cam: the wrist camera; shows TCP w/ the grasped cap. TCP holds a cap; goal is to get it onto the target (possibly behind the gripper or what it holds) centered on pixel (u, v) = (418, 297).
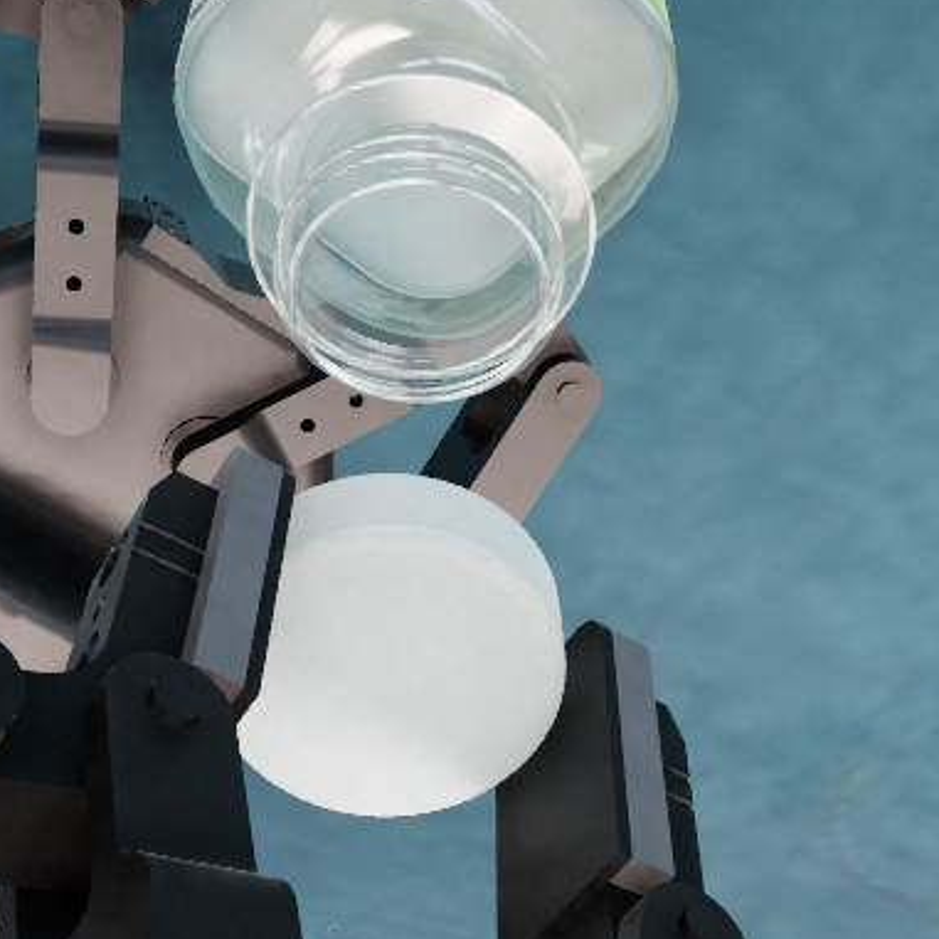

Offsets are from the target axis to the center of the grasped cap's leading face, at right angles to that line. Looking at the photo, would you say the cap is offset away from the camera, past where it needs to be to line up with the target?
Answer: Yes
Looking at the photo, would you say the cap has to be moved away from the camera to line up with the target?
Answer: No
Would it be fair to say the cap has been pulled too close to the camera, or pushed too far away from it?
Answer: pushed
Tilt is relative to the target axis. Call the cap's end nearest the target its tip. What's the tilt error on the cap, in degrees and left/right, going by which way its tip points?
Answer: 2° left
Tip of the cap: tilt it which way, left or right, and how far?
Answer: 2° to the right
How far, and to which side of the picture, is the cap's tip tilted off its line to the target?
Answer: 2° to the left
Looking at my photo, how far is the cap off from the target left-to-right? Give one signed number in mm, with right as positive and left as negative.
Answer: -2 mm
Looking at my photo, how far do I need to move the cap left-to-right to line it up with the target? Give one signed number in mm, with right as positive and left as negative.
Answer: +2 mm
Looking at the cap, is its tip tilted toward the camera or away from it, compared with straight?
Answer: away
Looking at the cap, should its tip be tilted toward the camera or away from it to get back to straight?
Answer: toward
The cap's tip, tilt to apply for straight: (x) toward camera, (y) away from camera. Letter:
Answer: x
